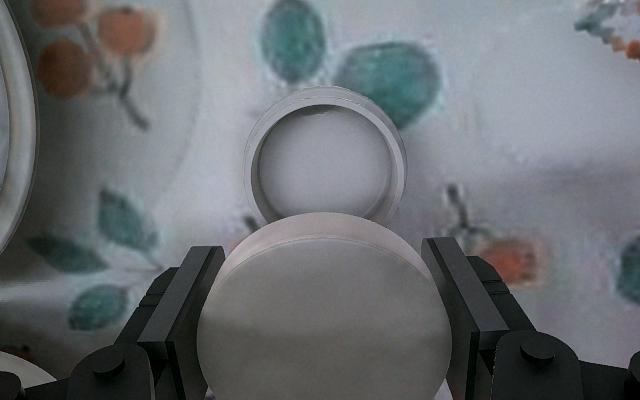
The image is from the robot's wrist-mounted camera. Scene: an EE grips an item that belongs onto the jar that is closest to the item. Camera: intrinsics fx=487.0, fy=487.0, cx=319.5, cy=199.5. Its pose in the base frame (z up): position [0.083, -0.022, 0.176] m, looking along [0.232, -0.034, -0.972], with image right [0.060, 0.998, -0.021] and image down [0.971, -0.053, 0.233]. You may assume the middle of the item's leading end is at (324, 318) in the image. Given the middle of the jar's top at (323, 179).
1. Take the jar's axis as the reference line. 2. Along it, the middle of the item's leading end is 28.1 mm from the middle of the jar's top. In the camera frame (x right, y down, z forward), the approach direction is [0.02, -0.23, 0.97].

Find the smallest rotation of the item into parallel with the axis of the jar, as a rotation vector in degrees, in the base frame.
[0, -7, 0]

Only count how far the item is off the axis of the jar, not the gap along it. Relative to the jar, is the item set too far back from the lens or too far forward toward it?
Too far back from the lens, 26.0 mm.

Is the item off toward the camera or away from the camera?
away from the camera

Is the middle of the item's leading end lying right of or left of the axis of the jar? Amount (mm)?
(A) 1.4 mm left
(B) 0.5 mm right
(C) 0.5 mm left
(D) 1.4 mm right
D

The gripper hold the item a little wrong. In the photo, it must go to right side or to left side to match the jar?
Left side

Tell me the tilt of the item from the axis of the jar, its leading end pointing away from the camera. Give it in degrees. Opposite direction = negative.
-7

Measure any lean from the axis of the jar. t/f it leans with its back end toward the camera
false

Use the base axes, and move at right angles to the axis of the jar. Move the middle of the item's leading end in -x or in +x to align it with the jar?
-x

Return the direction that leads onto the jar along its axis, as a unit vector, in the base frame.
[0.00, 0.00, -1.00]

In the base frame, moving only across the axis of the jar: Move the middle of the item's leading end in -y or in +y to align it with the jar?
+y

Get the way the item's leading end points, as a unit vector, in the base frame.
[-0.11, 0.00, -0.99]
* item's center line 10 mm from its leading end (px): (323, 346)
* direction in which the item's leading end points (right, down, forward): [0.02, -0.34, 0.94]
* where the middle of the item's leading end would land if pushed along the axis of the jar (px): (325, 271)
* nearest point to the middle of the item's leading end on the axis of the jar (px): (322, 204)
